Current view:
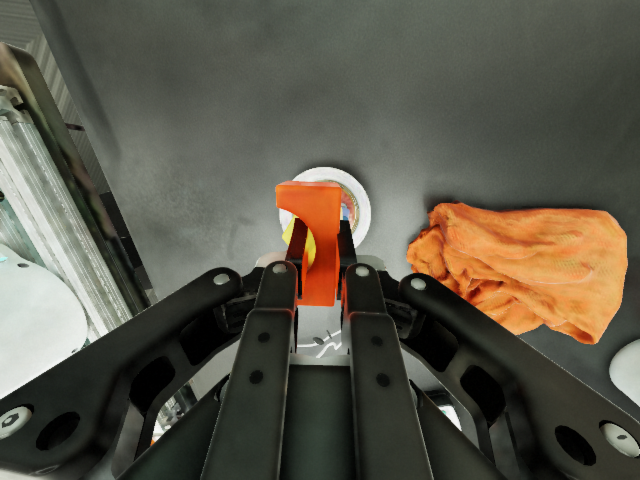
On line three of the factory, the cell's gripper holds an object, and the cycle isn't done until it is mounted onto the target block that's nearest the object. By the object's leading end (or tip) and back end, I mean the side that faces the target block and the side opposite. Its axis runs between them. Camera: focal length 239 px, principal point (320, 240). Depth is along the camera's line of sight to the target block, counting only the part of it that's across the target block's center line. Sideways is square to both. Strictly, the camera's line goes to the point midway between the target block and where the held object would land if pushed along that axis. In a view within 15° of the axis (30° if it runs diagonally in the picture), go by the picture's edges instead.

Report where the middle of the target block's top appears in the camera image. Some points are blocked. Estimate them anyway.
(312, 236)
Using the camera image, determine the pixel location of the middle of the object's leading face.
(310, 233)
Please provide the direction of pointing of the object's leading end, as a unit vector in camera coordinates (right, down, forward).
[0.02, -0.30, 0.95]
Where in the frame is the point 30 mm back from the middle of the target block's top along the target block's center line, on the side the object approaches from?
(303, 251)
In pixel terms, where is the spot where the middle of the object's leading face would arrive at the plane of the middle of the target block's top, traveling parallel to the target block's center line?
(314, 228)
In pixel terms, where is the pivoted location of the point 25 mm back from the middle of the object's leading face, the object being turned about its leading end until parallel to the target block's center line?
(302, 247)
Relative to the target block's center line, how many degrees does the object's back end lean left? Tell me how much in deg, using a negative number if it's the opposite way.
-6
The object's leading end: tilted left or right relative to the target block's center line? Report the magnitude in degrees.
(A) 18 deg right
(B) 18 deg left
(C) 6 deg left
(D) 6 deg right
C
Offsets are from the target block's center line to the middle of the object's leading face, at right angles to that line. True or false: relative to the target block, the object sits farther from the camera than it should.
False
